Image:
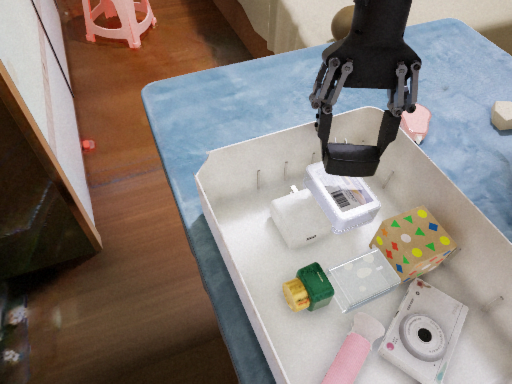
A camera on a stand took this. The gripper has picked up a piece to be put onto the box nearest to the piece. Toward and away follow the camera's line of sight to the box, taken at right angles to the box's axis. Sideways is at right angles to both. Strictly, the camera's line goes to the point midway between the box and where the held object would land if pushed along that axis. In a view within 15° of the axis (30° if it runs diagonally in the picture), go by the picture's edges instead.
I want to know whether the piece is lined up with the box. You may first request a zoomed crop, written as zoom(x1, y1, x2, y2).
zoom(270, 100, 430, 260)
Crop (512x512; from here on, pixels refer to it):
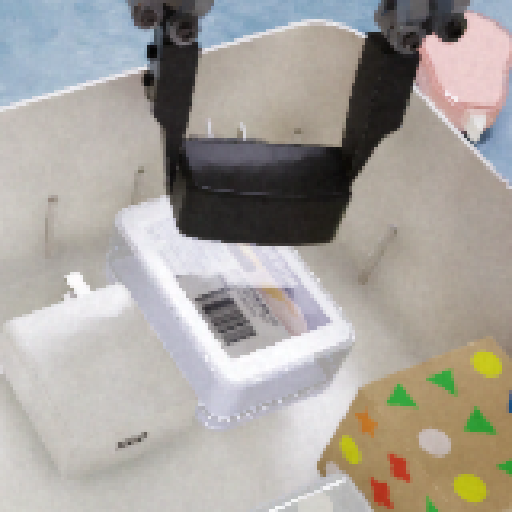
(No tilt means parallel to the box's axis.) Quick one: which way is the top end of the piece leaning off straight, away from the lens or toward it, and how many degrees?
Away from the lens, 5°
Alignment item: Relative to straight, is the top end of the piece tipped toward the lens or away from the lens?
The top end is tipped 5° away from the lens.
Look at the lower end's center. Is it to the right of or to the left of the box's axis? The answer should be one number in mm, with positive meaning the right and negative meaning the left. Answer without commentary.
-1
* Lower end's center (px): (250, 218)
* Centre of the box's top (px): (232, 273)
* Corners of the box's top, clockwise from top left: (107, 212), (235, 171), (366, 339), (228, 391)
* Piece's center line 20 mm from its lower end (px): (264, 176)
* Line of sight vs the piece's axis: 49°
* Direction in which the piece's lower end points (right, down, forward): [-0.05, 0.68, 0.73]
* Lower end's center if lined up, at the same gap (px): (252, 219)
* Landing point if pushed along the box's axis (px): (231, 272)
